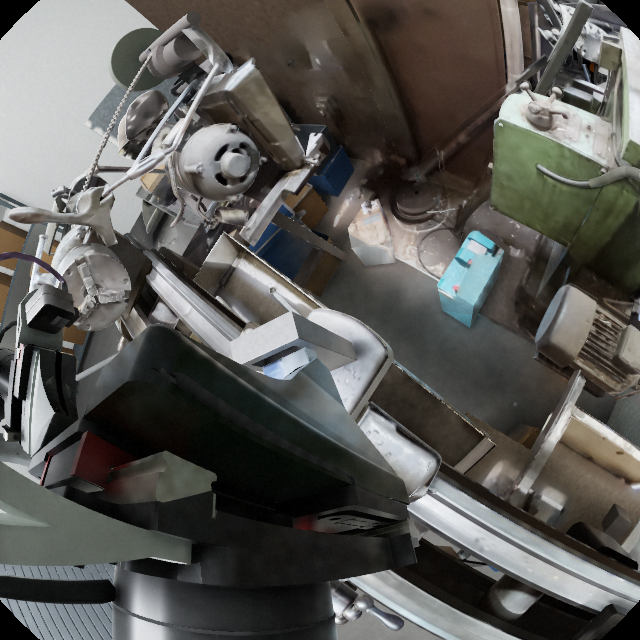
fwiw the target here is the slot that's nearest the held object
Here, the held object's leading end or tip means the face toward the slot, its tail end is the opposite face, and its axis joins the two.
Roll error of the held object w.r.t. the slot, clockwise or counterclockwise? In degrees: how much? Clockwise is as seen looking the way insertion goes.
Clockwise, 2°
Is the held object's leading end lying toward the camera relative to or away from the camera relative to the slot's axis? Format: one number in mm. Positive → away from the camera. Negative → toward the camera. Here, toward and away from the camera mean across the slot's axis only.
-1.3
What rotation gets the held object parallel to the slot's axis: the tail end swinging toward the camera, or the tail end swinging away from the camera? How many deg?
Away, 2°
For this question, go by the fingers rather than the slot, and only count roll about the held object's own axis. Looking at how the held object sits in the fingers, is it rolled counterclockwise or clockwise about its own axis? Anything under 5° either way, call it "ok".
ok
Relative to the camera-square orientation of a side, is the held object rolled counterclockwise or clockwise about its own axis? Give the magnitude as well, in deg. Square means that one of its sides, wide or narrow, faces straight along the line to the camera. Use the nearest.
Counterclockwise, 27°
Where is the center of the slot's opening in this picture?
(278, 357)
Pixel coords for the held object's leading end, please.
(288, 359)
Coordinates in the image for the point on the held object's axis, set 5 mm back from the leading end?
(291, 367)
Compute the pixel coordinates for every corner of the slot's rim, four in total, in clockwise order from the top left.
(250, 365), (294, 345), (307, 349), (265, 367)
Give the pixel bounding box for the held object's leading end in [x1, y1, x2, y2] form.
[261, 346, 316, 370]
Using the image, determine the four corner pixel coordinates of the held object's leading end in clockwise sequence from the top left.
(261, 366), (304, 346), (316, 351), (275, 370)
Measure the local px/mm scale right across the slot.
1.8
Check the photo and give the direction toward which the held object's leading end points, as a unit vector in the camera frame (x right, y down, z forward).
[-0.28, -0.86, 0.41]
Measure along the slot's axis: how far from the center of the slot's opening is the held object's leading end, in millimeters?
2.8 mm
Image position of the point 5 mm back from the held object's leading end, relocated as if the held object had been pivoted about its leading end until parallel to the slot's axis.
(290, 367)
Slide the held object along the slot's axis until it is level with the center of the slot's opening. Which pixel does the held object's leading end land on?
(287, 354)
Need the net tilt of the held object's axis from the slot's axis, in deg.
2°
